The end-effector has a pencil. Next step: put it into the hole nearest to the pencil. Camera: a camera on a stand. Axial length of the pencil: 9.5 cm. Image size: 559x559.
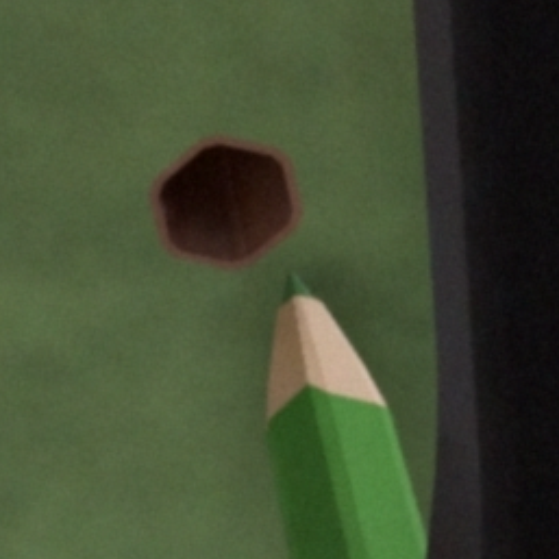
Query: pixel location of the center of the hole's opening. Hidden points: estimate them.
[225, 203]

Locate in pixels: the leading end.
[291, 275]

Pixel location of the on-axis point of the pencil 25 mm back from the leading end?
[343, 491]

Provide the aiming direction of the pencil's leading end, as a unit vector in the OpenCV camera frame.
[0.08, -0.53, 0.85]

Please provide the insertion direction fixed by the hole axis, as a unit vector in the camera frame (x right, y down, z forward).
[0.07, -0.54, 0.84]

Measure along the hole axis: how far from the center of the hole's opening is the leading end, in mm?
2.0 mm

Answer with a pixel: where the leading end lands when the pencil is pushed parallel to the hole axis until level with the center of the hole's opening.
[287, 260]

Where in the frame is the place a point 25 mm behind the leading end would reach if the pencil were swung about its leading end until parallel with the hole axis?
[343, 499]

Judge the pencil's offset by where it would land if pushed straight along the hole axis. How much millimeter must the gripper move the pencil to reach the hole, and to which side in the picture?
3.2 mm to the left

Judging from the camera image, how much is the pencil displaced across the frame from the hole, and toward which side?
3.2 mm toward the right

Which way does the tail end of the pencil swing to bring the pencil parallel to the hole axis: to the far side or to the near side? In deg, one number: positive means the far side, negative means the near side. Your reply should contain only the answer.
1

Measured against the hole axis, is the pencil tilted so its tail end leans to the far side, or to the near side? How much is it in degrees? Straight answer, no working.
Near side, 1°

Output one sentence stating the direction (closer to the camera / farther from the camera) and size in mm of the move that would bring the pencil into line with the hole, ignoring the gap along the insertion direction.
Move it 5.4 mm closer to the camera.
